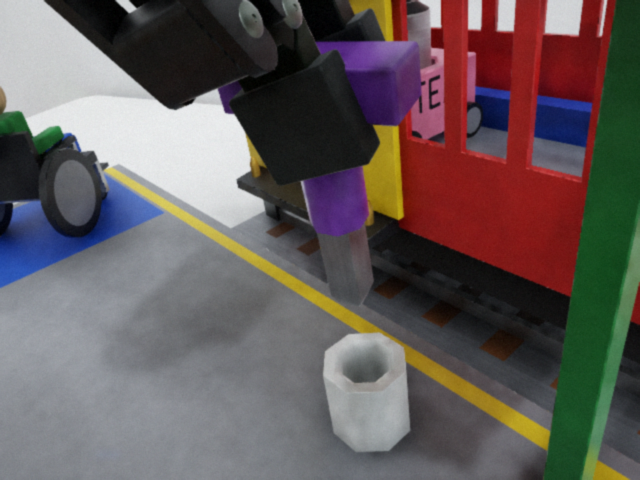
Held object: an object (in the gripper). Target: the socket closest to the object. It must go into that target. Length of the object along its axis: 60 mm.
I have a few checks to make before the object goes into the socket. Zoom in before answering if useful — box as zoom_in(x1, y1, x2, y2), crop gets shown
zoom_in(210, 170, 500, 460)
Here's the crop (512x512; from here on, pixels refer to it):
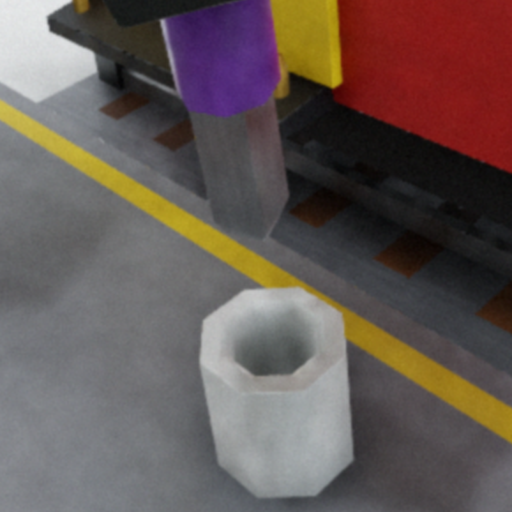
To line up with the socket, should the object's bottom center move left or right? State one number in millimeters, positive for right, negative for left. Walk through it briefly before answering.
Bottom at (254, 223), socket at (272, 336)
Gap along the axis ≈ 24.0 mm
Pushed straight in, it lands at (270, 347)
Its miss has a component of 3.3 px left
Scale that way ≈ 6.56 px/mm
Offset = 3.3 / 6.56 = 0.5 mm
Final answer: 0.5
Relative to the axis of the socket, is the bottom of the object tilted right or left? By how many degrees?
Right, 2°
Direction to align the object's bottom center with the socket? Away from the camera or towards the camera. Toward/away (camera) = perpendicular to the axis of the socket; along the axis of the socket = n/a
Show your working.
Bottom at (254, 223), socket at (272, 336)
Gap along the axis ≈ 24.0 mm
Pushed straight in, it lands at (270, 347)
Its miss has a component of 10.5 px towards the camera
Scale that way ≈ 4.82 px/mm
Offset = 10.5 / 4.82 = 2.2 mm
Final answer: Away
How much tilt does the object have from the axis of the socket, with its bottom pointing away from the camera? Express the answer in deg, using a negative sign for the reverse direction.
7
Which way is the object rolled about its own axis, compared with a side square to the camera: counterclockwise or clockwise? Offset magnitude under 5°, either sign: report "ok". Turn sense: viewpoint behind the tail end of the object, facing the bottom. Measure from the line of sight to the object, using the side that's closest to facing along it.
Clockwise
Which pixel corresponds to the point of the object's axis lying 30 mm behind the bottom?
(221, 45)
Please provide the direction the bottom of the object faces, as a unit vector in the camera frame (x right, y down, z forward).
[0.17, 0.77, 0.62]
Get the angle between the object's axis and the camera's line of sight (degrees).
45°
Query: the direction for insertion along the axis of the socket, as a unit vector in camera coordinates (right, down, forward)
[0.13, 0.84, 0.53]
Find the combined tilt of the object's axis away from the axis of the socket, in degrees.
7°
